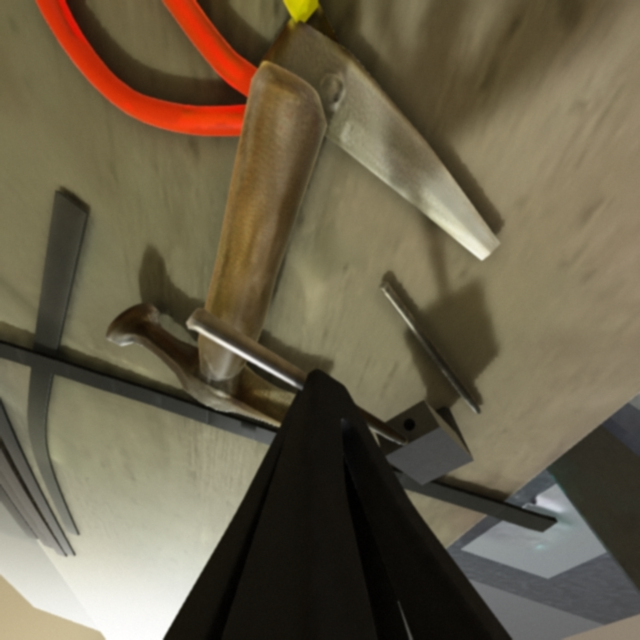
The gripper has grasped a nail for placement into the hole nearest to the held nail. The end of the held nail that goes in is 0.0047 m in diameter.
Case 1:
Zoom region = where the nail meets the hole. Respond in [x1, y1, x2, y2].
[350, 390, 450, 490]
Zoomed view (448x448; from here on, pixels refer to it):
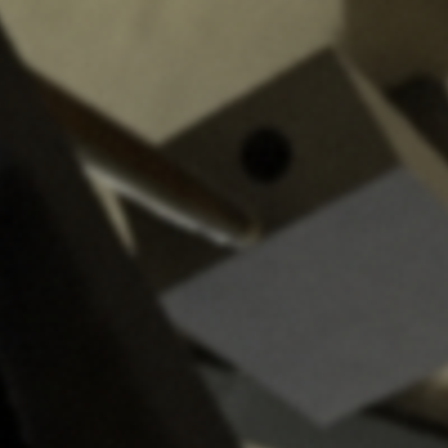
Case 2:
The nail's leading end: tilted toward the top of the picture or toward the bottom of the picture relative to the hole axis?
Up
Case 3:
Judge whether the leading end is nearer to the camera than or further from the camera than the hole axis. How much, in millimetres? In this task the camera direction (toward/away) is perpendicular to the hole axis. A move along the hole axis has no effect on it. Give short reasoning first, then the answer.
Leading end at (241, 227), hole at (265, 154)
Gap along the axis ≈ 1.0 mm
Pushed straight in, it lands at (247, 231)
Its miss has a component of 30.6 px nearer to the camera
Scale that way ≈ 10.0 px/mm
Offset = 30.6 / 10.0 = 3.1 mm
Final answer: 3.1 mm nearer
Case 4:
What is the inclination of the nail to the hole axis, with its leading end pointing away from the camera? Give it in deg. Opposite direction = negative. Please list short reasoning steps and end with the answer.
Leading end at (241, 227)
20 mm back along its center line: (130, 161)
If it were straight, that would be at (126, 134)
The difference has a component of 18.8 px nearer to the camera
At about 10.02 px/mm, that's 18.8 / 10.02 = 1.9 mm
Its rear end leans asin(1.9 / 20) = 5° that way, so its leading end points further from the camera
Final answer: 5
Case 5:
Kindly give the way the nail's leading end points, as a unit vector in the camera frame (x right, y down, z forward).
[0.66, 0.55, 0.50]
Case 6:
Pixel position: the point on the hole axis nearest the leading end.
(260, 149)
